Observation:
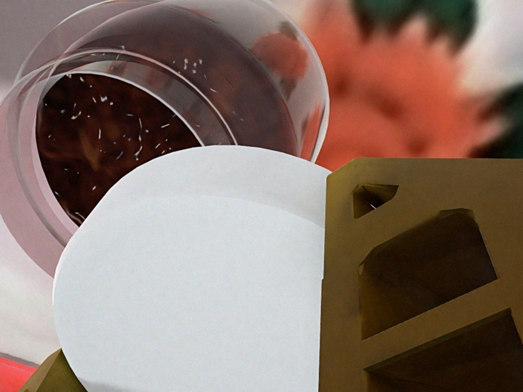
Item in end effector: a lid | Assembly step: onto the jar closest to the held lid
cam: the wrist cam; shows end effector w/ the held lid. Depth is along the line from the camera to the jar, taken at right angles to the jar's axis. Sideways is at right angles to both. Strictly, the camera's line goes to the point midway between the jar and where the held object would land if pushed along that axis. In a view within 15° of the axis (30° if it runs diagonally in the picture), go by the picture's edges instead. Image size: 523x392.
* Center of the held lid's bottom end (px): [246, 305]
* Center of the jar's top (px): [102, 198]
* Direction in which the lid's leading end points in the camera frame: [0.19, -0.50, 0.85]
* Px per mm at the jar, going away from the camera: 4.2
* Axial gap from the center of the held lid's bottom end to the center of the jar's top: 12.9 mm
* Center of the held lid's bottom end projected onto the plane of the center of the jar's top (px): [266, 263]
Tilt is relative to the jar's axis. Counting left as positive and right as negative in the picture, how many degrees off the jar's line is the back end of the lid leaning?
-6°
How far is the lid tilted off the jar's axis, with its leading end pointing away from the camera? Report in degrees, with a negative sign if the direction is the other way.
-2
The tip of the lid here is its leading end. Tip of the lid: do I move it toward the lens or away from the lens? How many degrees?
Away from the lens, 2°
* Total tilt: 6°
